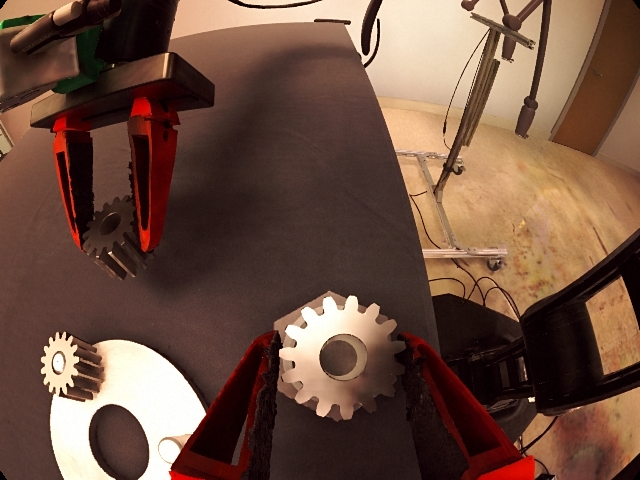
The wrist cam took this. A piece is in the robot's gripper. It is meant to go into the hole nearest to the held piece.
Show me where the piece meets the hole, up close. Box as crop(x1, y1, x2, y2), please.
crop(230, 250, 440, 460)
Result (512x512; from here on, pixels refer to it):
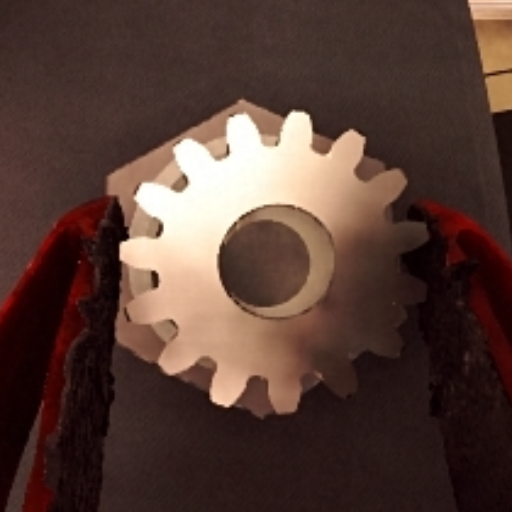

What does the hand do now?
Swing the piece's back end 10° up in the image, pivoting on its bottom. Shift the piece 0.6 mm left and 6.4 mm up in the image. Then guide it straight in.

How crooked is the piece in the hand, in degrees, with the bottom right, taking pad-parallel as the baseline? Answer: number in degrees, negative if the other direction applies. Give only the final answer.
0

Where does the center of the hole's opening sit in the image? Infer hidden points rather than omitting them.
[253, 250]

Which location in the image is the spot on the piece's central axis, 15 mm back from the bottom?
[272, 262]

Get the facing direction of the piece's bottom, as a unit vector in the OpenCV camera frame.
[0.00, 0.43, 0.90]

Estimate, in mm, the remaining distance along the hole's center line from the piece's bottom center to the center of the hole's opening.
Hard to tell from nearly end-on: roughly 15 to 30 mm. A side view would settle it.

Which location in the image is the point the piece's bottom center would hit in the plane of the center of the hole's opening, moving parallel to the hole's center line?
[256, 281]

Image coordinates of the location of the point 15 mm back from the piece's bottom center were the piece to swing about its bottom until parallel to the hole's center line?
[273, 245]
